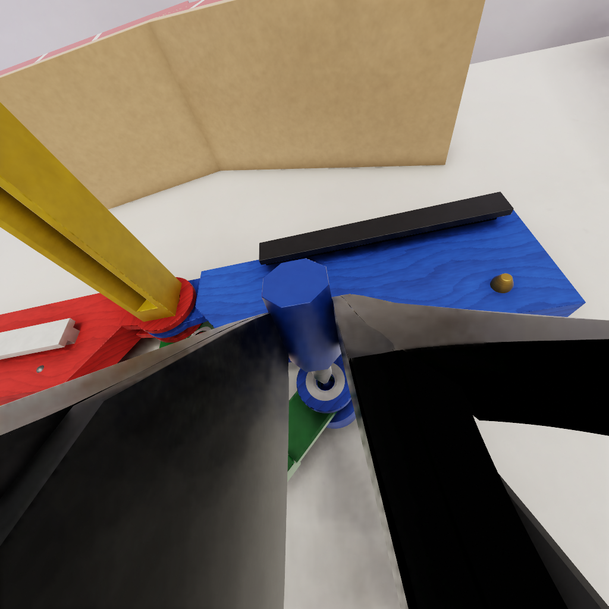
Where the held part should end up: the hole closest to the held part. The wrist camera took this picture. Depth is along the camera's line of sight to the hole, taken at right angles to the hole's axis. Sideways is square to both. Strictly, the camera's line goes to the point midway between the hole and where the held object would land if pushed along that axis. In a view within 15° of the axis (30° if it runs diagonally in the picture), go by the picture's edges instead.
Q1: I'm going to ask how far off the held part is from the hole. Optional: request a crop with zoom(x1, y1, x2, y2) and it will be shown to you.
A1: zoom(270, 320, 370, 420)
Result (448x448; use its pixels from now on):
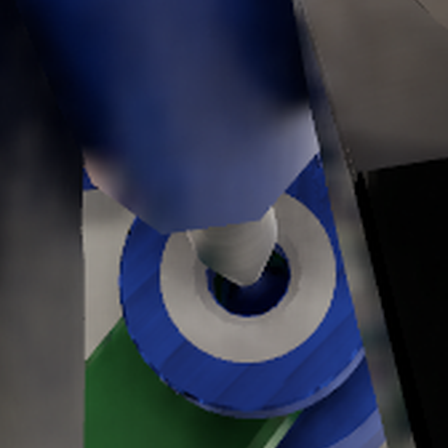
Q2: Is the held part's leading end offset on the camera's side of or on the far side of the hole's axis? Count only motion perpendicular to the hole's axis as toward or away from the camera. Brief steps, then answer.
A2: Leading end at (246, 273), hole at (246, 270)
Gap along the axis ≈ 6.8 mm
Pushed straight in, it lands at (256, 294)
Its miss has a component of 25.9 px towards the camera
Scale that way ≈ 11.07 px/mm
Offset = 25.9 / 11.07 = 2.3 mm
So: Camera's side
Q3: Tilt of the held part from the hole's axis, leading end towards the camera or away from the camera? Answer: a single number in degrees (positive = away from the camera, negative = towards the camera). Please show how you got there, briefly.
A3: If it were straight, the held part would be seen about 18° from end-on
It's seen about 27° from end-on
Its upper end leans 27 - 18 = 9° away from the camera, so its leading end points towards the camera
So: -9
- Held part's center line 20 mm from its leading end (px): (207, 148)
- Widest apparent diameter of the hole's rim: 96 px
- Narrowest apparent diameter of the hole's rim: 93 px
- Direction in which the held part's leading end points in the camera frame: [0.19, 0.66, 0.72]
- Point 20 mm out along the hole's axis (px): (210, 196)
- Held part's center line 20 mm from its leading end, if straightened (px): (207, 193)
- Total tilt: 10 deg
